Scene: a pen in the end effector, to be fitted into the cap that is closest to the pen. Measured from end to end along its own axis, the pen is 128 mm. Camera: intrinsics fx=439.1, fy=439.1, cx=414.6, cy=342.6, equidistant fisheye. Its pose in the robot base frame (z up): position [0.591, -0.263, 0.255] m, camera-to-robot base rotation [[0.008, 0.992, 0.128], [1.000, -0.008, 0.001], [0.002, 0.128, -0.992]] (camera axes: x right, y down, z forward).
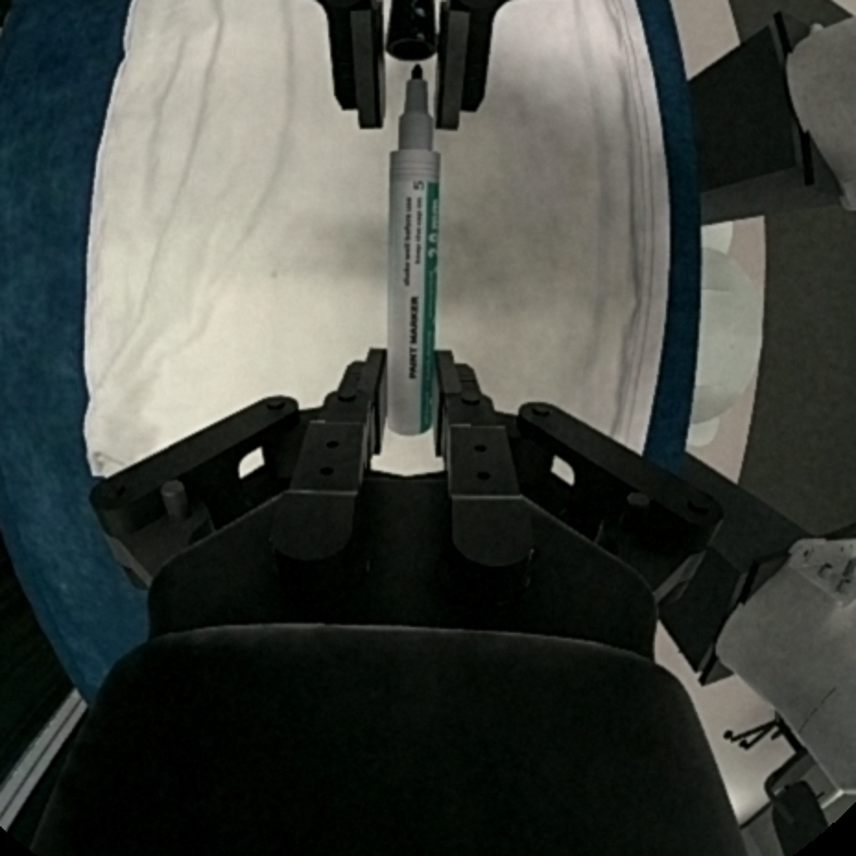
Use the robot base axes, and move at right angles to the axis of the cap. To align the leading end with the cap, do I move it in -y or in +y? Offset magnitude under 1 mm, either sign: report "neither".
-y
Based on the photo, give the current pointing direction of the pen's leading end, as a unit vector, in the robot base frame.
[-0.99, 0.03, 0.15]
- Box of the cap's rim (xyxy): [393, 41, 429, 58]
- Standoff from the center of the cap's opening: 1.1 mm
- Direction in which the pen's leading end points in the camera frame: [0.02, -0.96, -0.28]
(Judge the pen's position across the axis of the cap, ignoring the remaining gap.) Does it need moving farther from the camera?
No.
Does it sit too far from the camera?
Yes.
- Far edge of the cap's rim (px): (411, 58)
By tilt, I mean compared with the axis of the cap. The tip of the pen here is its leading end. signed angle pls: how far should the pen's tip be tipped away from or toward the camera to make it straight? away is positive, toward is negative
+9°
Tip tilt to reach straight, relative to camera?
9° away from the camera.
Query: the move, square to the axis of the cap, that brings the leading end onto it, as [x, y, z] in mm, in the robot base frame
[-0.1, -2.0, 7.6]
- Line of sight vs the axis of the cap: 59 deg
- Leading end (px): (417, 64)
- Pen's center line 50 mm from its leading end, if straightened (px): (413, 206)
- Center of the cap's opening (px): (411, 50)
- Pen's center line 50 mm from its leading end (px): (414, 208)
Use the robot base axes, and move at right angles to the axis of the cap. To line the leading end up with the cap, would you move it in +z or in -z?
+z
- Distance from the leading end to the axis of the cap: 7.8 mm
